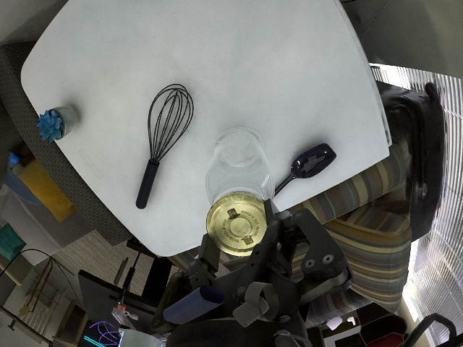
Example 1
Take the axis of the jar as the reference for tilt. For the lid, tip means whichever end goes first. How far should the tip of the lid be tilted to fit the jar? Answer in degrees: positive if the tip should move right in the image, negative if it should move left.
-7°
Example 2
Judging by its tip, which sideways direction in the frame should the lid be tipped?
Left
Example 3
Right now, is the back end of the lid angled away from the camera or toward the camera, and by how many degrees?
Toward the camera, 15 degrees
